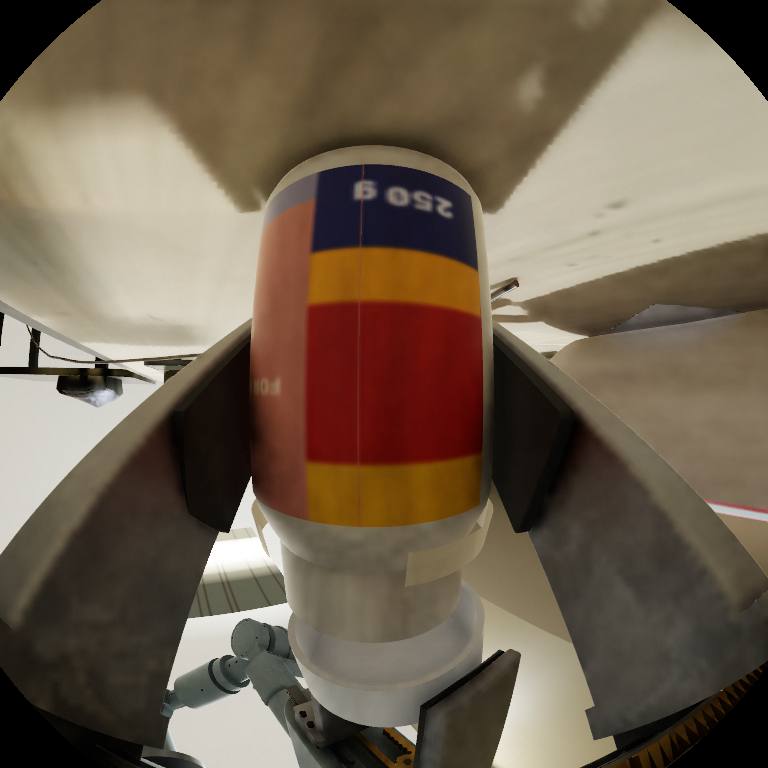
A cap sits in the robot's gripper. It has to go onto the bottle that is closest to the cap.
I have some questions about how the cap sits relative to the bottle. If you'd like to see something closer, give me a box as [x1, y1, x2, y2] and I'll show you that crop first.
[180, 378, 570, 768]
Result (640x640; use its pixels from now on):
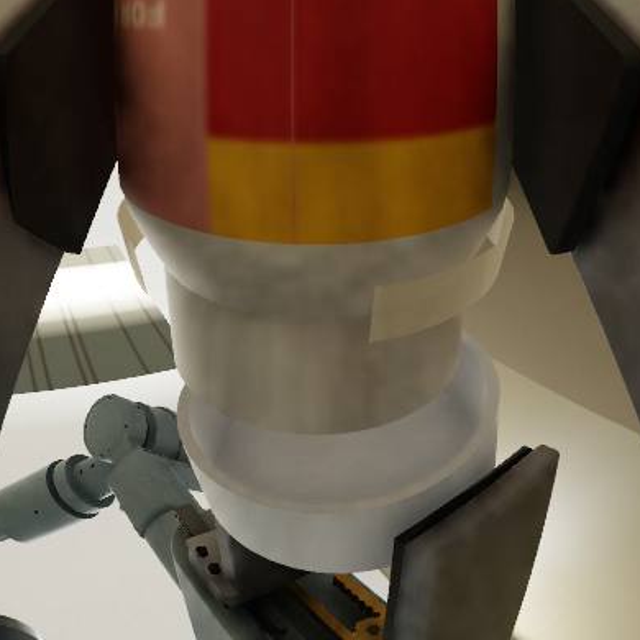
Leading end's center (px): (335, 388)
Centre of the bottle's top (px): (316, 344)
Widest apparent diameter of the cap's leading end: 324 px
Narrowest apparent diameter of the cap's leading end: 206 px
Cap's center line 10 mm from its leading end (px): (342, 427)
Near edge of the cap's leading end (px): (341, 513)
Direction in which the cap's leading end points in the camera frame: [-0.11, -0.99, -0.04]
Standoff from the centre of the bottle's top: 0.007 m
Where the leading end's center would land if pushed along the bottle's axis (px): (335, 358)
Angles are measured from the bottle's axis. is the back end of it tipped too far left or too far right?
right
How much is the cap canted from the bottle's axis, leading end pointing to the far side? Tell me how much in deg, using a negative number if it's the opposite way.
-5
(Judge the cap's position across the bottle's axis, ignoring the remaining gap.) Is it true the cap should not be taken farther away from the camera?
No
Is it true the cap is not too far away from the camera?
Yes
